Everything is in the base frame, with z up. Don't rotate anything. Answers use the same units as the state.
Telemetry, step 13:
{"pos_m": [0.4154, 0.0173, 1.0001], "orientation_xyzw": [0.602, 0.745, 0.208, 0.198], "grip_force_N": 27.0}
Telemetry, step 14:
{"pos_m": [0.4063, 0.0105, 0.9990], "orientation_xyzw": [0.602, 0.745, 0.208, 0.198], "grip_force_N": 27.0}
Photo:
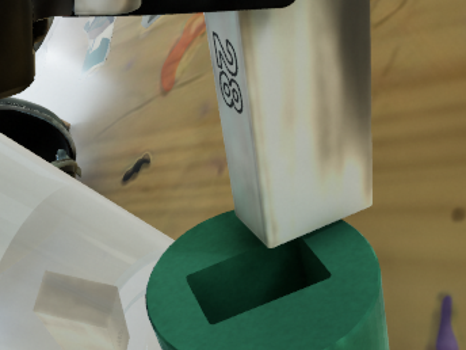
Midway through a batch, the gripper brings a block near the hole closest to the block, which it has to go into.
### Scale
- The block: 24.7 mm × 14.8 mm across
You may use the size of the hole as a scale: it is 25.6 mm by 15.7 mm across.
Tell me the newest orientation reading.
[0.602, 0.745, 0.208, 0.198]
